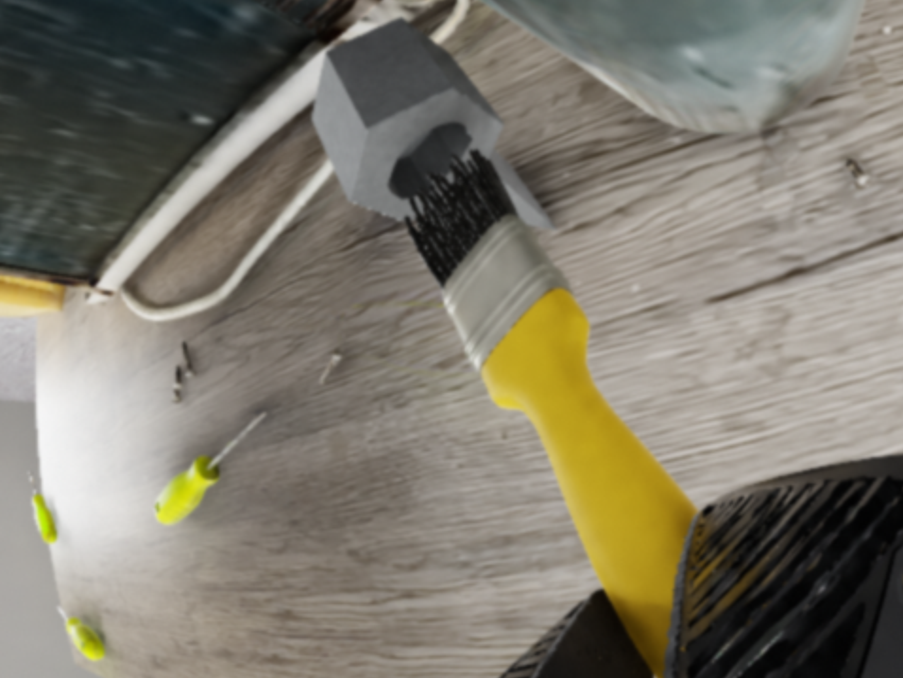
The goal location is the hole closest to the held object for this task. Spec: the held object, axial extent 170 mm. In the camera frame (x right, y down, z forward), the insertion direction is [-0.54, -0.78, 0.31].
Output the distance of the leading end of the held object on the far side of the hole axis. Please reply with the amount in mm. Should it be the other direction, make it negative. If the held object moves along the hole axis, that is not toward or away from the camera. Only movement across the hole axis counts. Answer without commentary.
-4.7
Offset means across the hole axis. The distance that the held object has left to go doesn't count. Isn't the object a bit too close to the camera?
Yes
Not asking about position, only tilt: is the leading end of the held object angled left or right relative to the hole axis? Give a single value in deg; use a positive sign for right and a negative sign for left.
+2.1
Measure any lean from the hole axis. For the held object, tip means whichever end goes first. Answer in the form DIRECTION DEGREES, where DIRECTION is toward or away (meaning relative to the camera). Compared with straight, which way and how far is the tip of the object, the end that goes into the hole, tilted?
away 18.1
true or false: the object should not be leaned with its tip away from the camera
true
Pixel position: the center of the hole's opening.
(427, 161)
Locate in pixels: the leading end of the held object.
(446, 193)
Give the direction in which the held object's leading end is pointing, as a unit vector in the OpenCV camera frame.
[-0.46, -0.67, 0.59]
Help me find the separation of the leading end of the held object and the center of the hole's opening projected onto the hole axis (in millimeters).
17.8 mm
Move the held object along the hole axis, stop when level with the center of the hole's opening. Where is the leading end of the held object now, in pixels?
(421, 152)
